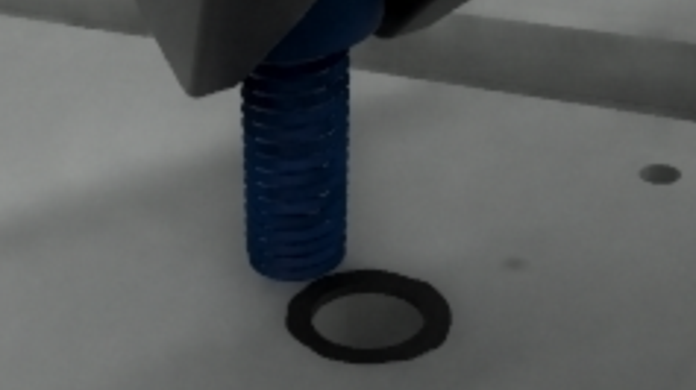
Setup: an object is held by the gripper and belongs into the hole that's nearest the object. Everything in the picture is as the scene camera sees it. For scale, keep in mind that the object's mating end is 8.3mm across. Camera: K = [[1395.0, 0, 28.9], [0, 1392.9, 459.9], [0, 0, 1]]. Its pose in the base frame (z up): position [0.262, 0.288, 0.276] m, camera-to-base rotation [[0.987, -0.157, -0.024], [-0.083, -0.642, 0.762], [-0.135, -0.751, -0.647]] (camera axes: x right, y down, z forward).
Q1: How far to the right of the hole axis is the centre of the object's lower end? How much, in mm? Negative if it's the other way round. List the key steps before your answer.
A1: Lower end at (295,254), hole at (367,315)
Gap along the axis ≈ 0.5 mm
Pushed straight in, it lands at (295,259)
Its miss has a component of 72.3 px to the left
Scale that way ≈ 12.52 px/mm
Offset = 72.3 / 12.52 = 5.8 mm
So: -5.8
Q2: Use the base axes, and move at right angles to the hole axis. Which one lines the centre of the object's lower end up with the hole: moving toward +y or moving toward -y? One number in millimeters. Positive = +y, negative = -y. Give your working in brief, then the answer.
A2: Move to the right ≈ 5.8 mm, along [0.97, -0.25, 0.00]
Move away from the viewer ≈ -8.3 mm, along [0.25, 0.97, 0.00]
y: 5.8 × -0.25 + -8.3 × 0.97 = -9.5 mm
So: -9.5
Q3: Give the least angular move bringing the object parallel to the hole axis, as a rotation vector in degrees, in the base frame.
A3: [0, 0, 0]
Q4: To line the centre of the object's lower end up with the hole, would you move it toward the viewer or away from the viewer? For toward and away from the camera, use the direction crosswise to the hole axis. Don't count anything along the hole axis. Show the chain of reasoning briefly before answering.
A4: Lower end at (295,254), hole at (367,315)
Gap along the axis ≈ 0.5 mm
Pushed straight in, it lands at (295,259)
Its miss has a component of 57.7 px away from the viewer
Scale that way ≈ 6.95 px/mm
Offset = 57.7 / 6.95 = 8.3 mm
So: toward
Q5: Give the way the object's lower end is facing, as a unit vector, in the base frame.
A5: [0.00, -0.01, -1.00]
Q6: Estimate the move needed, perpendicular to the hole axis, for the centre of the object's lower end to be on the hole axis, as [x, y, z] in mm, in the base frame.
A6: [3.6, -9.5, 0.0]
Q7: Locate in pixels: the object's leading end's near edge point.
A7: (294,282)
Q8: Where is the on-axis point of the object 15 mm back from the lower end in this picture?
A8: (293,89)
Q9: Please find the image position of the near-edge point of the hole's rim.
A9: (368,349)
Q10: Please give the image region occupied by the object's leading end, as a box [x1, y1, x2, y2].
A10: [245, 228, 345, 281]
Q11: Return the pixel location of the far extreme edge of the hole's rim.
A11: (366,283)
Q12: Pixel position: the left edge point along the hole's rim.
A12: (310,316)
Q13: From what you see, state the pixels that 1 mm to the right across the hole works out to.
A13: 13.0
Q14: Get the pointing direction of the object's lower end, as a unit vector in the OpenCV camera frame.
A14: [0.13, 0.75, 0.64]
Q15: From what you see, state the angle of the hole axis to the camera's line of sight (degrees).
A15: 54°
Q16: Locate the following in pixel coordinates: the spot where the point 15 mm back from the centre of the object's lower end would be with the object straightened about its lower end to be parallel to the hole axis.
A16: (293,90)
